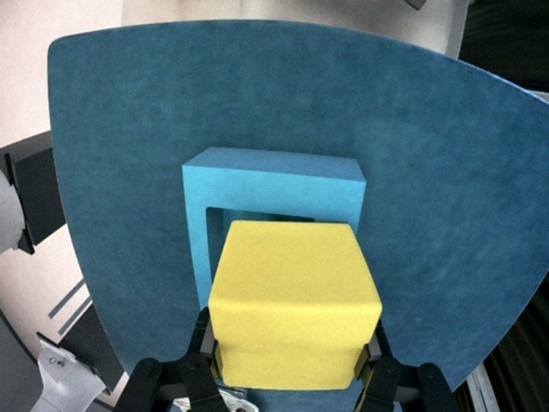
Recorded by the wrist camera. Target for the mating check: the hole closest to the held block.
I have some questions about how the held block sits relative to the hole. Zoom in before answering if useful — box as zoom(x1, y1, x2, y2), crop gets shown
zoom(150, 110, 430, 390)
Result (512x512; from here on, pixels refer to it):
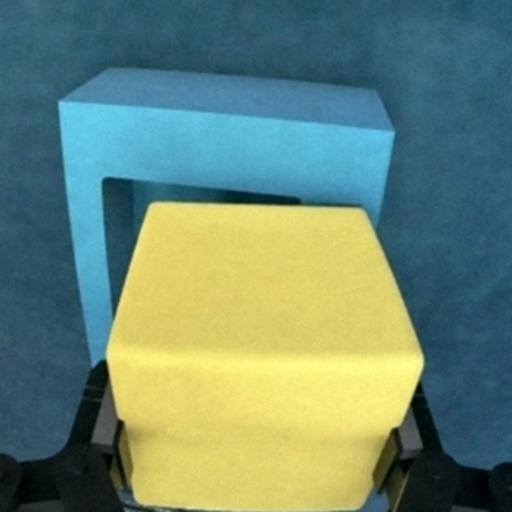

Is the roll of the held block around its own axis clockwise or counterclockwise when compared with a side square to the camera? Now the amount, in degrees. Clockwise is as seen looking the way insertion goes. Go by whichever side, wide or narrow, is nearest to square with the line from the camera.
clockwise, 3.2 deg

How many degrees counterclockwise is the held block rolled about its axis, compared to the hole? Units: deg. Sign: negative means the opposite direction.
1.4

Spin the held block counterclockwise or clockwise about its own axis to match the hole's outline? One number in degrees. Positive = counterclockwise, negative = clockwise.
-1.4

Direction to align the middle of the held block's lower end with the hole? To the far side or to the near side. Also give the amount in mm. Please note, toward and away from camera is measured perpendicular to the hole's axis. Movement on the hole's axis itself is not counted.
far side, 6 mm

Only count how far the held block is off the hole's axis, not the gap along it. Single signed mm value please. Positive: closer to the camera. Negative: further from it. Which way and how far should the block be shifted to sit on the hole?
-6

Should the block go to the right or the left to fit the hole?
It should go to the left.

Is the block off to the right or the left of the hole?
It's off to the right.

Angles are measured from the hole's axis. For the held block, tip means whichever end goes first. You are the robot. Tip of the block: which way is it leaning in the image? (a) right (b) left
b

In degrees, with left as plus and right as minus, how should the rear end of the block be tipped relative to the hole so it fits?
+6.8°
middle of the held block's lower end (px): (252, 289)
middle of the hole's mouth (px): (196, 270)
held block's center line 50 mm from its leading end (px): (253, 398)
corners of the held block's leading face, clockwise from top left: (148, 198), (364, 205), (335, 358), (159, 353)
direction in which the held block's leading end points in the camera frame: [0.03, -0.43, 0.90]
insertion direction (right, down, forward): [0.15, -0.42, 0.89]
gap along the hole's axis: 9 mm
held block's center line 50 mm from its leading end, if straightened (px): (231, 396)
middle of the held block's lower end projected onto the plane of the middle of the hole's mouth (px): (255, 274)
